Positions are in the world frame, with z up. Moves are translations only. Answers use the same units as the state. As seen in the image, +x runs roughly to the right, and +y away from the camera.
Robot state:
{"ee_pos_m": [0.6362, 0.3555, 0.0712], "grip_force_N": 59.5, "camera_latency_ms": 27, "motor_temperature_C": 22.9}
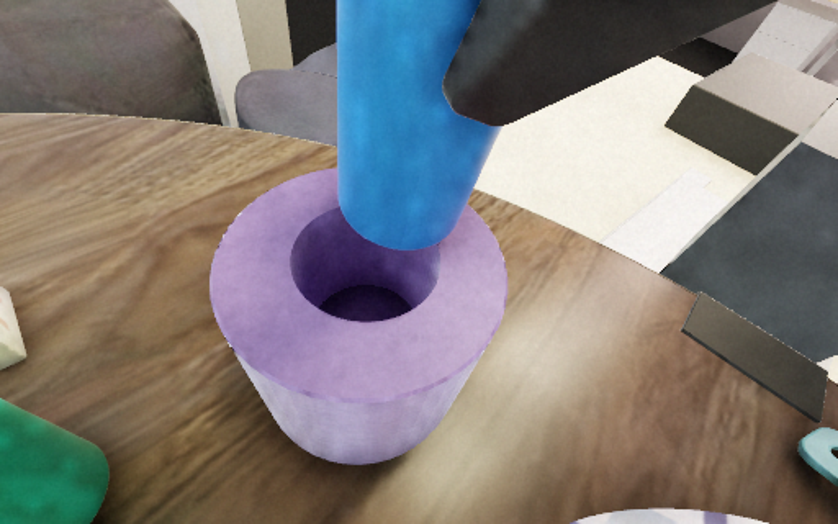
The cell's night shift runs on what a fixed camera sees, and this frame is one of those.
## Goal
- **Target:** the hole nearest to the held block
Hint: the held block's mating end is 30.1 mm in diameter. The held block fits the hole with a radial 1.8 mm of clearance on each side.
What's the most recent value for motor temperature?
22.9 C
